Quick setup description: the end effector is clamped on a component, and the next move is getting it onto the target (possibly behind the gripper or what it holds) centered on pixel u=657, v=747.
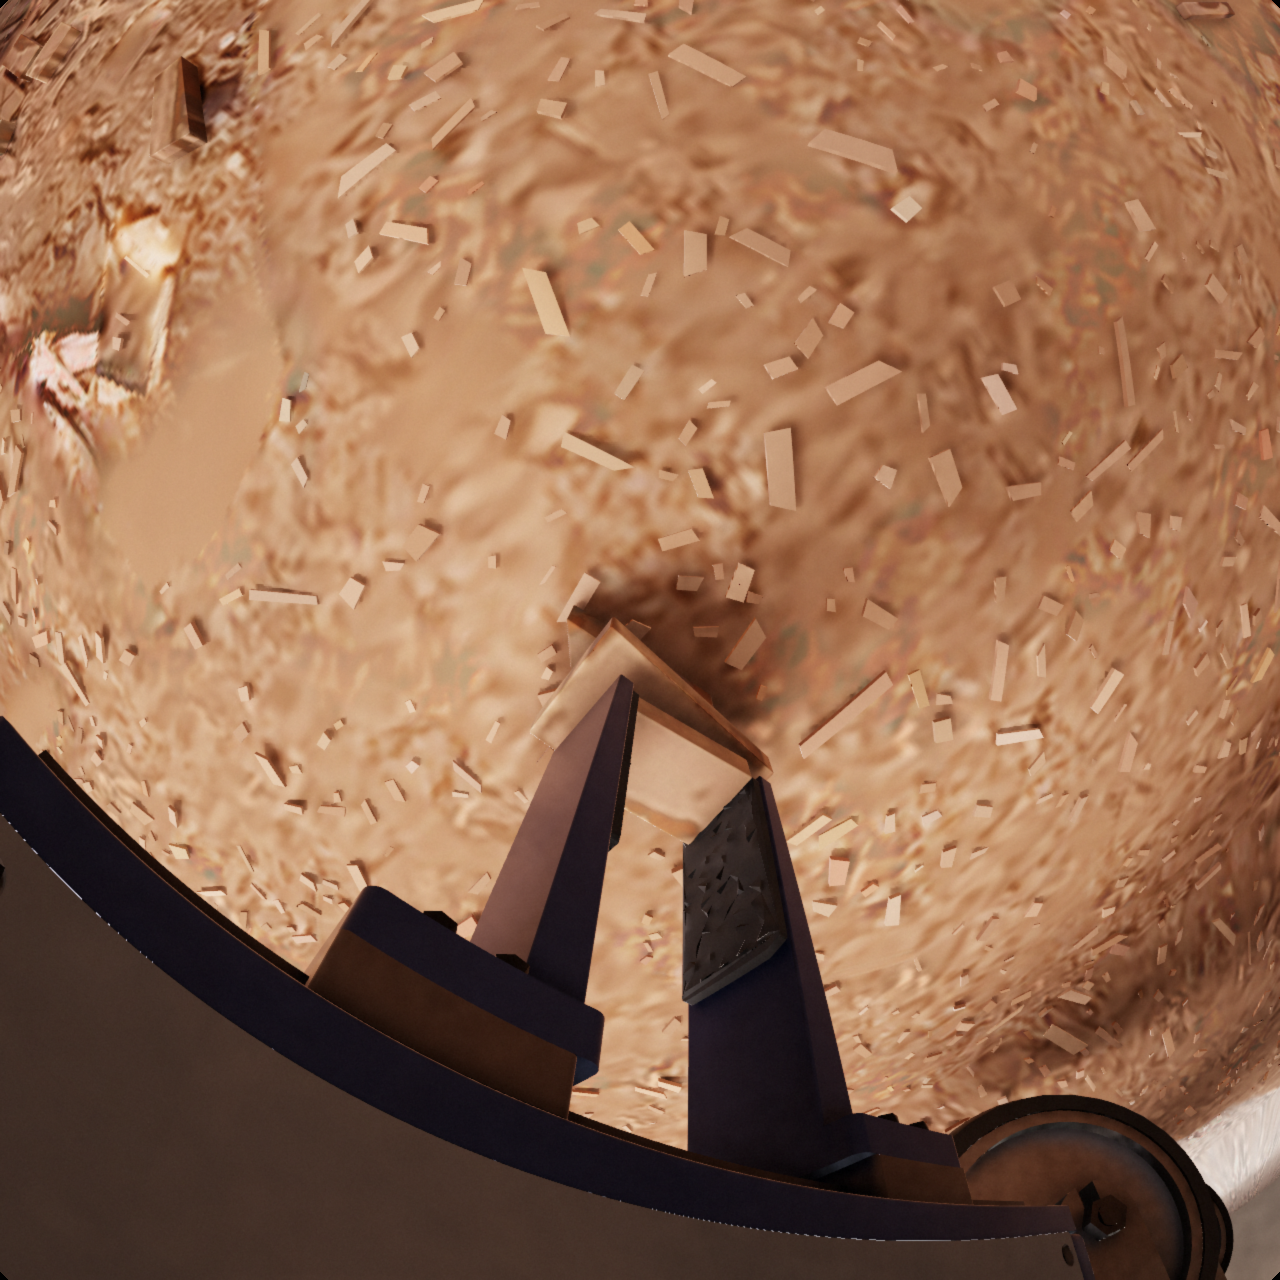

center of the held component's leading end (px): (662, 762)
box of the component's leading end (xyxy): [577, 687, 747, 828]
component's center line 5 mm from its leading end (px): (663, 772)
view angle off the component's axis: 29 deg
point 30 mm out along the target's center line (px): (658, 816)
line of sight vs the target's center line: 28 deg
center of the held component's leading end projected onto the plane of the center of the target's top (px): (662, 756)
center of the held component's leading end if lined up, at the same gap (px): (657, 753)
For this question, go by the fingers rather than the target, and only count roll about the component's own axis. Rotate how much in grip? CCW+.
-4°
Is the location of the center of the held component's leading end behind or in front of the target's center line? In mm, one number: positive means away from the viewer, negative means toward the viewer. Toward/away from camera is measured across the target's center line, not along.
+2.6
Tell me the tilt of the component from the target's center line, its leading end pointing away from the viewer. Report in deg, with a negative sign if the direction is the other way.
0
